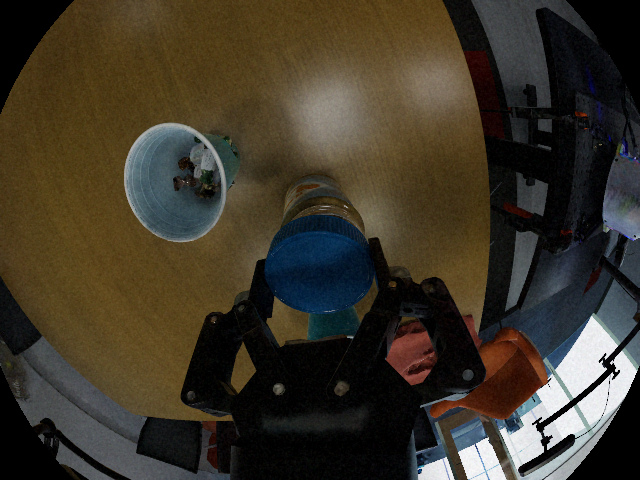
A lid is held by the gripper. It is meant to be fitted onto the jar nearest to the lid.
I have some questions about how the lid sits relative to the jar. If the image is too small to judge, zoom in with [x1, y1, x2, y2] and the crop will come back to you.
[220, 170, 390, 340]
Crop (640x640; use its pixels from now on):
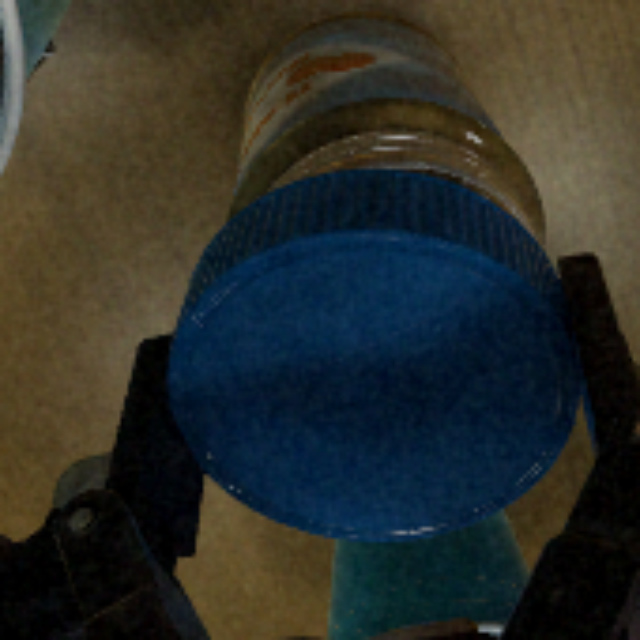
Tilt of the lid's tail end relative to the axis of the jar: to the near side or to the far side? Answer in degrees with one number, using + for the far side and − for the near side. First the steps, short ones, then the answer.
Leading end at (374, 341)
10 mm back along its center line: (373, 375)
If it were straight, that would be at (379, 371)
The difference has a component of 3.2 px to the far side
At about 4.6 px/mm, that's 3.2 / 4.6 = 0.7 mm
Its tail end leans asin(0.7 / 10) = 4° that way, so its leading end points to the near side
=> 4
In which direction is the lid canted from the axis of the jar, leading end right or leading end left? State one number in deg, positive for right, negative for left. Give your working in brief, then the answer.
Leading end at (374, 341)
10 mm back along its center line: (373, 375)
If it were straight, that would be at (379, 371)
The difference has a component of 6.6 px left
At about 5.63 px/mm, that's 6.6 / 5.63 = 1.2 mm
Its tail end leans asin(1.2 / 10) = 7° that way, so its leading end points right
=> 7
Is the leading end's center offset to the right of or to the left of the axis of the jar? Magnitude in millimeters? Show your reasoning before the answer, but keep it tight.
Leading end at (374, 341), jar at (397, 305)
Gap along the axis ≈ 18.2 mm
Pushed straight on, it lands at (367, 293)
Its miss has a component of 27.6 px left
Scale that way ≈ 4.86 px/mm
Offset = 27.6 / 4.86 = 5.7 mm
=> left, 5.7 mm
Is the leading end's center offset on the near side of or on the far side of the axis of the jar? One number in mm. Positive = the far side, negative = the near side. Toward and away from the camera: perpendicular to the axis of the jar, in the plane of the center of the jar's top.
-4.2
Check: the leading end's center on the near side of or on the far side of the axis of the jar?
near side
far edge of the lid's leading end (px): (402, 474)
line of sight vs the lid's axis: 38°
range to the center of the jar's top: 18.4 cm
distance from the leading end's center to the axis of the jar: 7.1 mm
